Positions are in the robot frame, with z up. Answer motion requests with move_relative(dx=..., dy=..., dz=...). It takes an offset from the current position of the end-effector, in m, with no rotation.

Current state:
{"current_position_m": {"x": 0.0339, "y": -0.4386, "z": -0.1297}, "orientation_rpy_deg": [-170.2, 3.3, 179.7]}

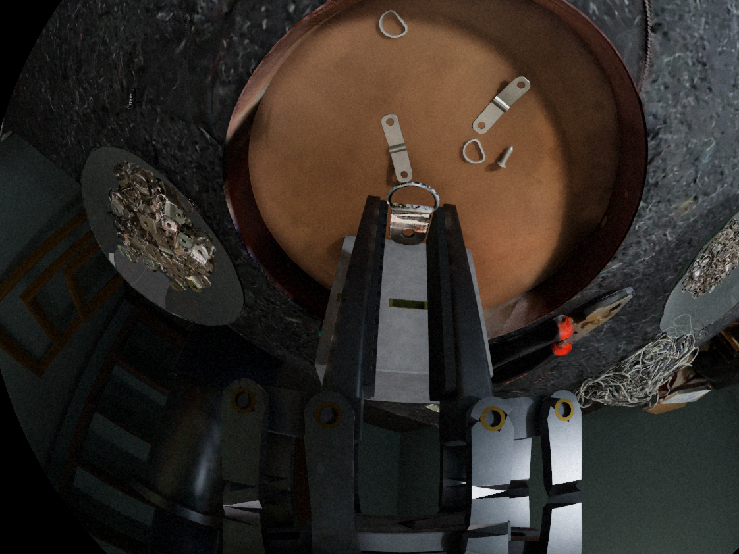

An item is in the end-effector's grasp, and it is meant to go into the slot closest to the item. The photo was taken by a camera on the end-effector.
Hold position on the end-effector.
move_relative(dx=0.0000, dy=0.0000, dz=0.0000)
